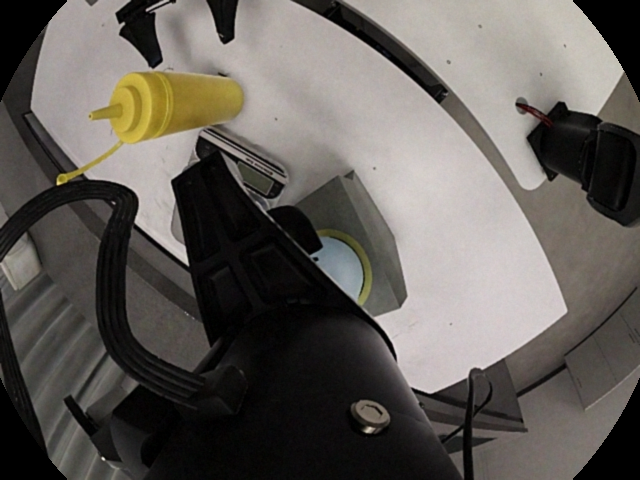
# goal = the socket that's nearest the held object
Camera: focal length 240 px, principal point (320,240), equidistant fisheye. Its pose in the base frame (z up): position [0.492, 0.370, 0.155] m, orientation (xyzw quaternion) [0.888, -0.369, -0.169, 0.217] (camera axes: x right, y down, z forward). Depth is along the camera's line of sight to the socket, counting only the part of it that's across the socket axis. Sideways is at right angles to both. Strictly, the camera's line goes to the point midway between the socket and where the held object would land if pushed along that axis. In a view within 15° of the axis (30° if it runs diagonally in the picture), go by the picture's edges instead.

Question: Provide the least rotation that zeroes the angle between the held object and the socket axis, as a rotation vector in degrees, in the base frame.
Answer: [-16, -13, 9]
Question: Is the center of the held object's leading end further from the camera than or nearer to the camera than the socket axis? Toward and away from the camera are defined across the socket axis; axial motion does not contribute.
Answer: nearer
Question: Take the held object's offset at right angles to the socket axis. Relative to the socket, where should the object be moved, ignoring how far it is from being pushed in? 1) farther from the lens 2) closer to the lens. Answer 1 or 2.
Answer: 1
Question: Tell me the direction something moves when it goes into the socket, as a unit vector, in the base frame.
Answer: [0.00, -0.54, -0.84]
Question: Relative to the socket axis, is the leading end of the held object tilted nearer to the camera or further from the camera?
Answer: further
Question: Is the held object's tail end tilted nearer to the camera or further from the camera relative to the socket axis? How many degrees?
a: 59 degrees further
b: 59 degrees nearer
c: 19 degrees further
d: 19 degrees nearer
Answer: d
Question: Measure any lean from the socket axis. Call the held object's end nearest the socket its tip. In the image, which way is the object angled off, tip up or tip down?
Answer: Tip up
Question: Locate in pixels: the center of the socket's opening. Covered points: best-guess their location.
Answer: (328,274)
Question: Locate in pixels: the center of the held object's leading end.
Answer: (321,276)
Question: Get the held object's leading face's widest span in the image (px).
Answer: 81 px
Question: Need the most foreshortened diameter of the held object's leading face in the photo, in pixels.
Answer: 76 px
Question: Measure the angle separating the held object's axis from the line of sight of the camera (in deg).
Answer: 19 degrees
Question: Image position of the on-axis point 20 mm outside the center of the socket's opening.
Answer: (317,279)
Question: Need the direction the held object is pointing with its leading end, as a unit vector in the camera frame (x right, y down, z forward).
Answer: [0.15, -0.14, 0.98]
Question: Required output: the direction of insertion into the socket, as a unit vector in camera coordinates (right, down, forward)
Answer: [0.51, -0.08, 0.85]
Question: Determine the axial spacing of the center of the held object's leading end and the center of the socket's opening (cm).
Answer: 1.78 cm
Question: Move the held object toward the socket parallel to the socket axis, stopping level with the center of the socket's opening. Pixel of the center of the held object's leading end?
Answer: (331,273)
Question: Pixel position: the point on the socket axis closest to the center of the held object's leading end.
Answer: (318,278)
